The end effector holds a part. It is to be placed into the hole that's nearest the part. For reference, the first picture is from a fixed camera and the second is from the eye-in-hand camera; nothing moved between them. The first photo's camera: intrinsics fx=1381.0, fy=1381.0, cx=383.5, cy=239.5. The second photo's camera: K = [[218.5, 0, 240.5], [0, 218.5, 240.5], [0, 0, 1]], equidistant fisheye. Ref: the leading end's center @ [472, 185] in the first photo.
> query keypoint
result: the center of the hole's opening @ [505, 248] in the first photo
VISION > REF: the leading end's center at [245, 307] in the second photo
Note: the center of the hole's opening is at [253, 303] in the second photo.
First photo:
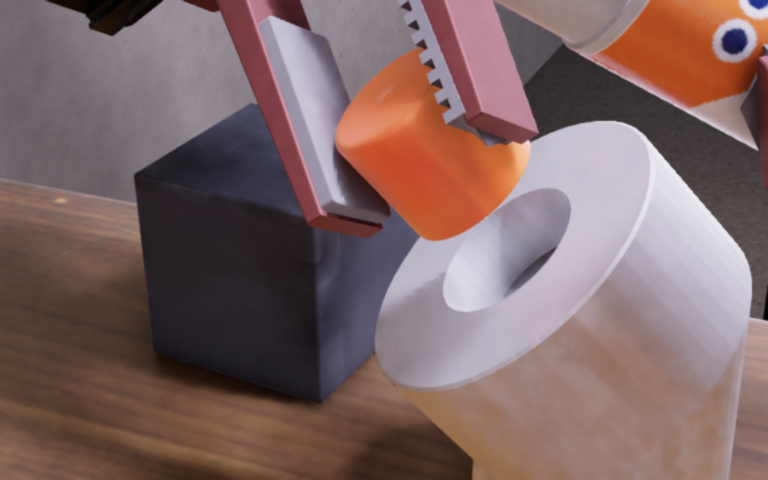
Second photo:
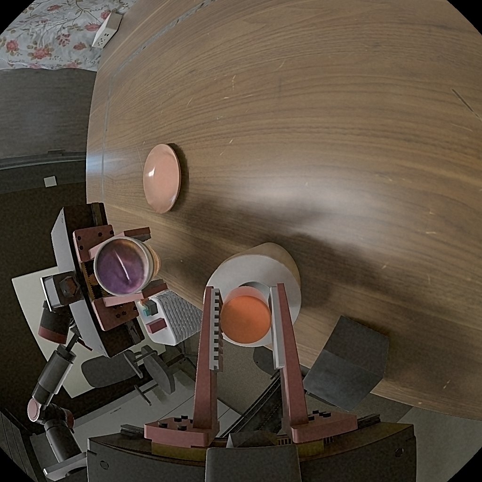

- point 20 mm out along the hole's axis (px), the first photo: [440, 181]
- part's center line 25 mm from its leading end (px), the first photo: [386, 94]
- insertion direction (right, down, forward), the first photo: [0.65, 0.64, 0.40]
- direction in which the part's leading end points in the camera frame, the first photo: [0.65, 0.64, 0.42]
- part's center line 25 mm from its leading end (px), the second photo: [245, 321]
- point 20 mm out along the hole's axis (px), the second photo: [254, 313]
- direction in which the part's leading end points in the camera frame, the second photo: [0.01, 0.01, 1.00]
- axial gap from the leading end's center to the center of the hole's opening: 17.1 mm
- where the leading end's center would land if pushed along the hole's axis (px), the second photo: [244, 300]
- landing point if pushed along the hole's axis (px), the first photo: [528, 244]
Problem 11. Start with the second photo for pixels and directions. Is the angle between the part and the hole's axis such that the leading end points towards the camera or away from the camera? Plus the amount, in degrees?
away, 1.4 deg
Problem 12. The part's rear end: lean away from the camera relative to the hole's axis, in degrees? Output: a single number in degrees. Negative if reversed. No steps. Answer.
-1.4
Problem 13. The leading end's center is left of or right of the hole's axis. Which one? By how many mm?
left, 5.4 mm
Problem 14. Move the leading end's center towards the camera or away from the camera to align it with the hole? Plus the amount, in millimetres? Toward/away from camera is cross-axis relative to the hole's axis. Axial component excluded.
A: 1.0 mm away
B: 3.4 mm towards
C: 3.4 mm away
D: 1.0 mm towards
C
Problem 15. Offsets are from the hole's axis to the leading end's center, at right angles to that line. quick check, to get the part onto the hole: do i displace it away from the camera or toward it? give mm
away from the camera, 3.4 mm
